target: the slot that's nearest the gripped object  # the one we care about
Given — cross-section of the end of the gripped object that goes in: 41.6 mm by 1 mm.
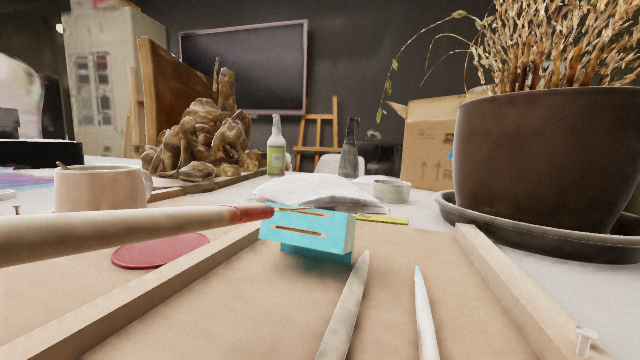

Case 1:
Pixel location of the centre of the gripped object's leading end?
[289, 207]
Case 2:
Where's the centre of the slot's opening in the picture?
[300, 211]
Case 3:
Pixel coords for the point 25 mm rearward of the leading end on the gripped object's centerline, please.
[273, 209]
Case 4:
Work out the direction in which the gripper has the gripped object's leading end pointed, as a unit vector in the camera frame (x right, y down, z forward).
[0.29, 0.06, 0.95]
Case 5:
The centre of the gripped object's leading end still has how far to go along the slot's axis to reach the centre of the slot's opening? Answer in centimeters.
3.01 cm
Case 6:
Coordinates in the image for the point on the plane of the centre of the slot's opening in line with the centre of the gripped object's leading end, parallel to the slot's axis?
[303, 210]
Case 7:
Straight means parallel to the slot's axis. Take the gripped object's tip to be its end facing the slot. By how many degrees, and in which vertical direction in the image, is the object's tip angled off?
9° up
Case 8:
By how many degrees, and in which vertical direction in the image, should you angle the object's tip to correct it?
9° down
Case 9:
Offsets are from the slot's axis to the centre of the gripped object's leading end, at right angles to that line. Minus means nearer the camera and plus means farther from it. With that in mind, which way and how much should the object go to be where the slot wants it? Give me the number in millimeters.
+2.1 mm
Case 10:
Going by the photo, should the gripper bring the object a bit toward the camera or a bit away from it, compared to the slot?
A bit away from the camera, 2.1 mm.
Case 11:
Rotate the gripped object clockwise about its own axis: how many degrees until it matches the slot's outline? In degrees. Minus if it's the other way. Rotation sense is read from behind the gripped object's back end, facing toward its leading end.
7
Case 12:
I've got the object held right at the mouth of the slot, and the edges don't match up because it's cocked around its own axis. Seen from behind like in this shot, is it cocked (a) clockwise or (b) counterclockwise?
b
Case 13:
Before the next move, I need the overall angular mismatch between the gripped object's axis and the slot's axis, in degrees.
9
